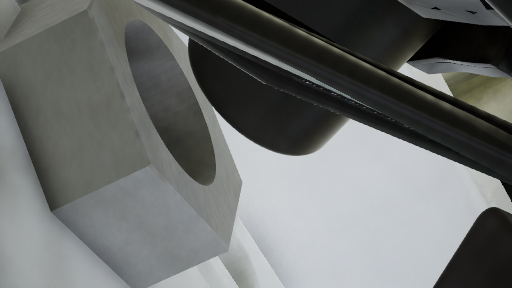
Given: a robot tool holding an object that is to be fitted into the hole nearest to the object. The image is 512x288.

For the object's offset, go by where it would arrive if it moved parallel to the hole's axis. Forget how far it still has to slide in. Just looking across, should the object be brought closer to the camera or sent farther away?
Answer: farther away
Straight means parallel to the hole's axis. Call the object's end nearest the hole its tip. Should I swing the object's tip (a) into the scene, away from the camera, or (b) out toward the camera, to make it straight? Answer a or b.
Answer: b
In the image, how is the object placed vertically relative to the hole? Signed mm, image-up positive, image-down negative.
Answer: -6 mm
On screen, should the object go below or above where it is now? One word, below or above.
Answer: above
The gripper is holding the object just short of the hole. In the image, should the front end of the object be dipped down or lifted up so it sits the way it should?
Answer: up
